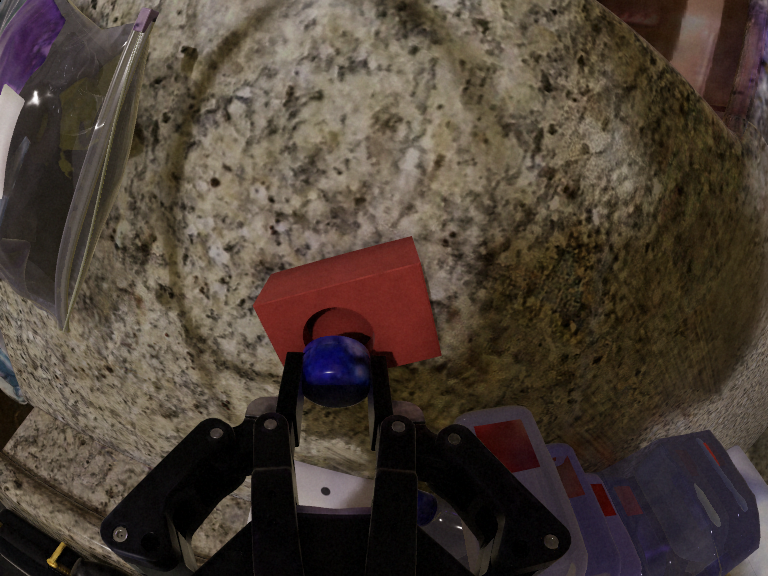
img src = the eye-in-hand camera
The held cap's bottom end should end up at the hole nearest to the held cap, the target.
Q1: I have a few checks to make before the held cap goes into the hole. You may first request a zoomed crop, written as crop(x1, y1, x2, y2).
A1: crop(260, 250, 430, 420)
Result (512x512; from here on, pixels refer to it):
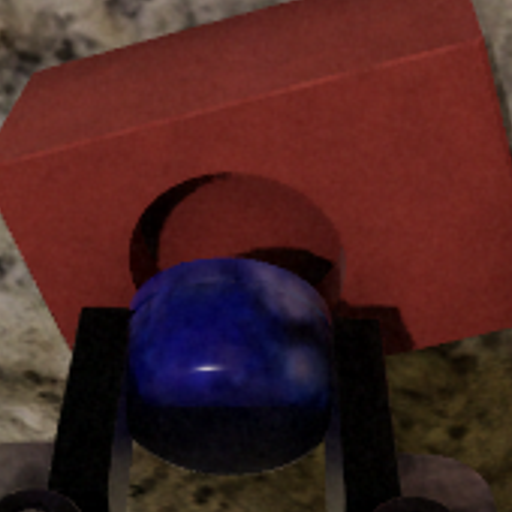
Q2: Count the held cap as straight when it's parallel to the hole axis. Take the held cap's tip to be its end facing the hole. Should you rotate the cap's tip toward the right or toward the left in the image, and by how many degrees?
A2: Toward the right, 4.2°
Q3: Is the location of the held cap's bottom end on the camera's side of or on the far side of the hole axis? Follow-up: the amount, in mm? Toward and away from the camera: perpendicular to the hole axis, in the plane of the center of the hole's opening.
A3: far side, 3.6 mm
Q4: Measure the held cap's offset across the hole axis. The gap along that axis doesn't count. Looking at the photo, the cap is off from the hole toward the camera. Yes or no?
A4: No
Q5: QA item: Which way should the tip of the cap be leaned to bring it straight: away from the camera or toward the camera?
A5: The tip should be leaned 13.3° away from the camera.
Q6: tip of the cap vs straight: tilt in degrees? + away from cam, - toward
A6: -13.3°
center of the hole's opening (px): (236, 267)
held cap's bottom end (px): (229, 324)
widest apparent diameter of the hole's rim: 218 px
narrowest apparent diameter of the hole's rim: 176 px
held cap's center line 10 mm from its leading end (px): (227, 379)
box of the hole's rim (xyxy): [128, 172, 345, 350]
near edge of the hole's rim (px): (249, 173)
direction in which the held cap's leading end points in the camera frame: [-0.06, -0.65, 0.76]
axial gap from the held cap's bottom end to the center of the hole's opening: 10.1 mm
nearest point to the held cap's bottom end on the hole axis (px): (231, 305)
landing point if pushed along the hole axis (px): (234, 285)
